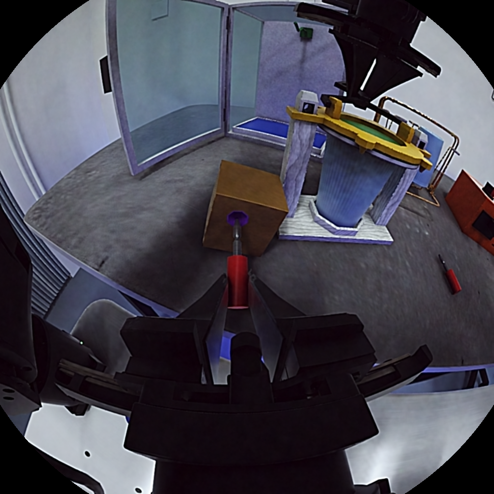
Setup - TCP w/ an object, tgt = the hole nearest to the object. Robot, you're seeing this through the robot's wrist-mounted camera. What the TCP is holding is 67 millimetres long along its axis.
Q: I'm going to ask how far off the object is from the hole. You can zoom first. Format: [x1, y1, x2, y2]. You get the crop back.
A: [180, 180, 300, 300]
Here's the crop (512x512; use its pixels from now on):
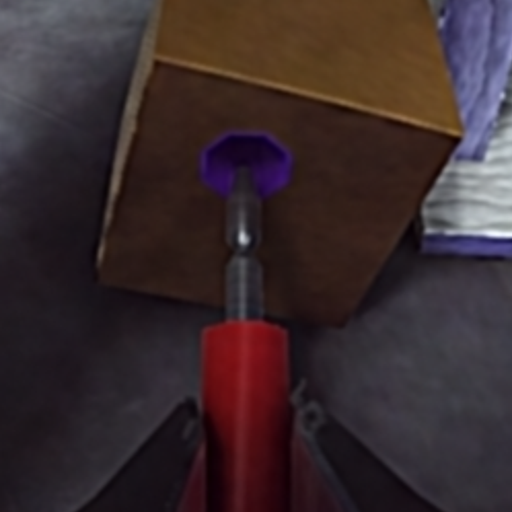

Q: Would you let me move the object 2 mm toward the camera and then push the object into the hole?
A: No. That move goes the wrong way. Tilt the object's tail end 16° toward the camera, pivoting on its leading end. Move the object 2 mm away from the camera. Then push it straight in.

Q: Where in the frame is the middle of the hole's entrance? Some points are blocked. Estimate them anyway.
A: (245, 167)

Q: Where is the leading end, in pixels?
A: (243, 168)

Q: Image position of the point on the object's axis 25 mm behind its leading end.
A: (244, 295)

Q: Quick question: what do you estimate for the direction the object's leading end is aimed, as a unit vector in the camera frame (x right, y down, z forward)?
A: [-0.03, -0.92, 0.39]

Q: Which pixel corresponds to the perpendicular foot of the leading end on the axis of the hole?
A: (245, 175)
